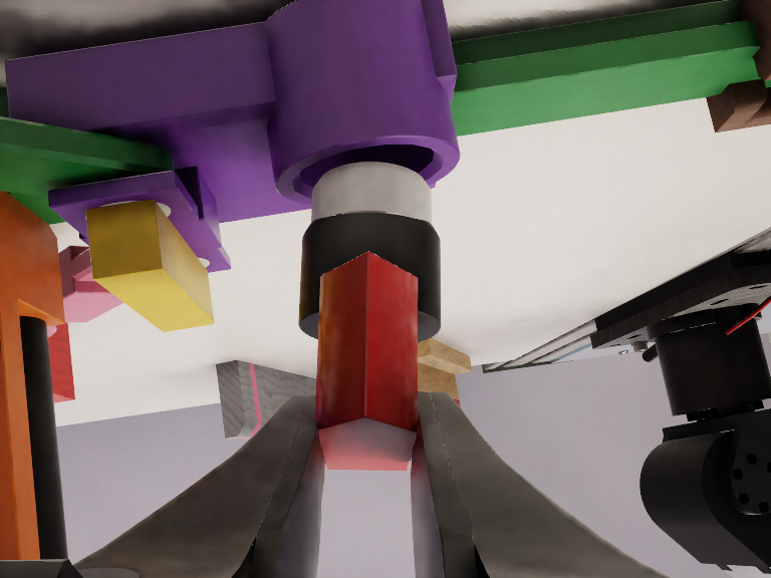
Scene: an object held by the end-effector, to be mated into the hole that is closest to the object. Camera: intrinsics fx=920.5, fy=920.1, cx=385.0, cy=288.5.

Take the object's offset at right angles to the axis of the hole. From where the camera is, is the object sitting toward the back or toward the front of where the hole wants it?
front
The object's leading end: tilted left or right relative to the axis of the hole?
Right
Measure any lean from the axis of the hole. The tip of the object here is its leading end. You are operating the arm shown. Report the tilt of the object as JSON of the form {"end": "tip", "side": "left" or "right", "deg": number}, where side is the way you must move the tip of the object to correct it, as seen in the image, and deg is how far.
{"end": "tip", "side": "left", "deg": 10.0}
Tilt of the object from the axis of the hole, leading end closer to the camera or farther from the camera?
Farther
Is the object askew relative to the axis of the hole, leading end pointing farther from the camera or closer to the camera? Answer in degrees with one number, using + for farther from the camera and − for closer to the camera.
7.8
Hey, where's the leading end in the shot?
(372, 185)
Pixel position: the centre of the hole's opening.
(368, 174)
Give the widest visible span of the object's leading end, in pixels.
116
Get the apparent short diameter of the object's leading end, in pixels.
51
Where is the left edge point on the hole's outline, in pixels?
(295, 187)
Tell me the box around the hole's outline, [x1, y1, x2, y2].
[296, 146, 440, 199]
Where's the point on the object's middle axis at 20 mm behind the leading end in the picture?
(370, 292)
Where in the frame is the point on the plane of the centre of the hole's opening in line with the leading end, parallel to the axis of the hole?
(369, 166)
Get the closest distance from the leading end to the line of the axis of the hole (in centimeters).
0.44
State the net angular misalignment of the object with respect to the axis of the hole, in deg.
12.6
